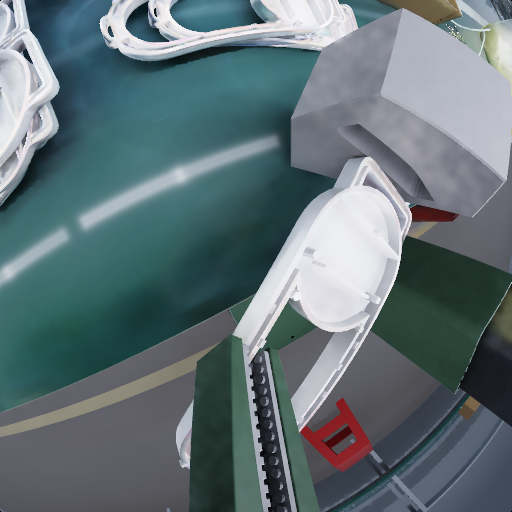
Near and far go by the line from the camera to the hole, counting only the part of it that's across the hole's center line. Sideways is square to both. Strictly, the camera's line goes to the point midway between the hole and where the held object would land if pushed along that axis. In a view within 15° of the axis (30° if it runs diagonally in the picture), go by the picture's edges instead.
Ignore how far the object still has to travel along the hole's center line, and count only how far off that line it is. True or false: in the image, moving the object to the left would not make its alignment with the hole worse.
False

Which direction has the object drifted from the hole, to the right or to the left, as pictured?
It has drifted to the left.

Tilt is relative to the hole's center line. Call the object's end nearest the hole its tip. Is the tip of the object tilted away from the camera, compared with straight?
Yes

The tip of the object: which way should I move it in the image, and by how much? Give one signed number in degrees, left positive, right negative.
3°

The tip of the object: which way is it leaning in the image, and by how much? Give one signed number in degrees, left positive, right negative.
-3°

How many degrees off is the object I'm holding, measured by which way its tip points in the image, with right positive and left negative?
3°

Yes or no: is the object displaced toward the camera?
No
